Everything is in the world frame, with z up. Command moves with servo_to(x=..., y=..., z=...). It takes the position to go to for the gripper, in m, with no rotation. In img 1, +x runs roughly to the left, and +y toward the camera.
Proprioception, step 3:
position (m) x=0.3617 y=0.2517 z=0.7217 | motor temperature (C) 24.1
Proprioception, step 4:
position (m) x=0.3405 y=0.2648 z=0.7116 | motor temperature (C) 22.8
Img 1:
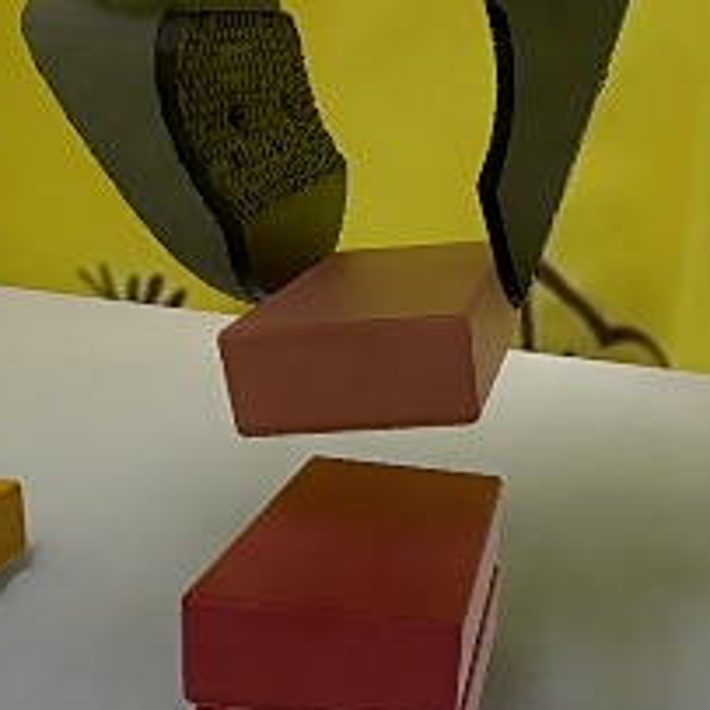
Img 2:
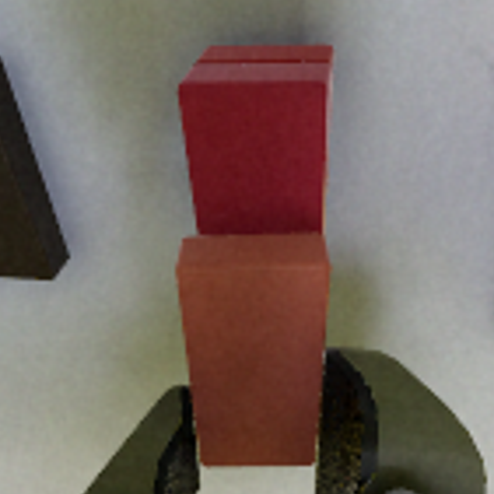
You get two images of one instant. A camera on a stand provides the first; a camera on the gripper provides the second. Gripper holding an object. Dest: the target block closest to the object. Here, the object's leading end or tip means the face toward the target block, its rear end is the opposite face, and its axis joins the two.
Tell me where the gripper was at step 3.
x=0.3617 y=0.2517 z=0.7217
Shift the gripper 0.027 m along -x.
servo_to(x=0.3135, y=0.2648, z=0.7116)
